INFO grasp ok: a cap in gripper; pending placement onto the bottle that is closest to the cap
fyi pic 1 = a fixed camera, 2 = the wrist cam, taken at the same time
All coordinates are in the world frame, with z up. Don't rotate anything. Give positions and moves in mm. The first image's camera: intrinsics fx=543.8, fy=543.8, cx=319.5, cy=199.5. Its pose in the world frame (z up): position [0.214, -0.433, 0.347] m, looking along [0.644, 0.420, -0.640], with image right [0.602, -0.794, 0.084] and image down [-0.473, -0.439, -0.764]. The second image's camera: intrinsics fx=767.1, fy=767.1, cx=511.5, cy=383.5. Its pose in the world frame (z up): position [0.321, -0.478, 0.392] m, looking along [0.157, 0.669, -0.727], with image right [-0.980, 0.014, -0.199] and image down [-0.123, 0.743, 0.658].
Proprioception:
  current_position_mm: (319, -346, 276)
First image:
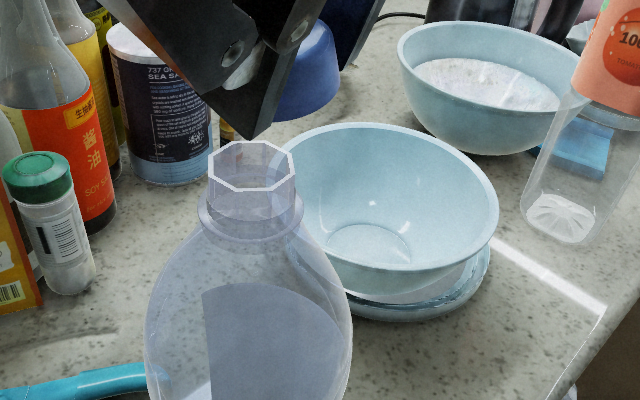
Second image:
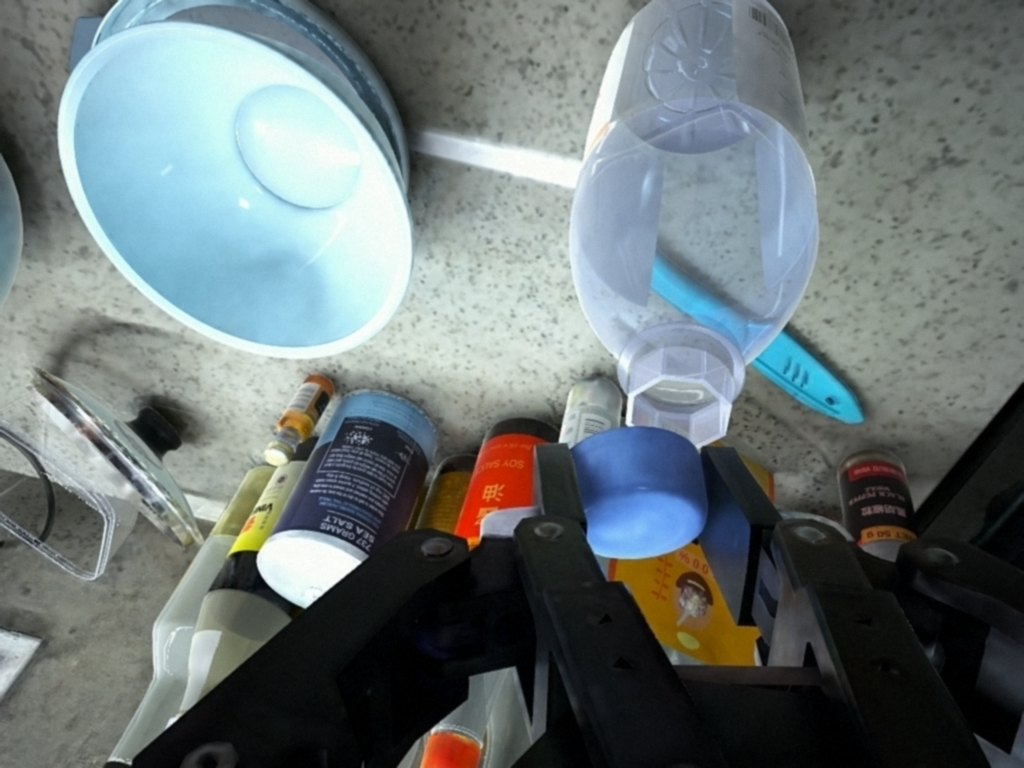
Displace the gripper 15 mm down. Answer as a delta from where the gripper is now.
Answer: (0, 0, -15)
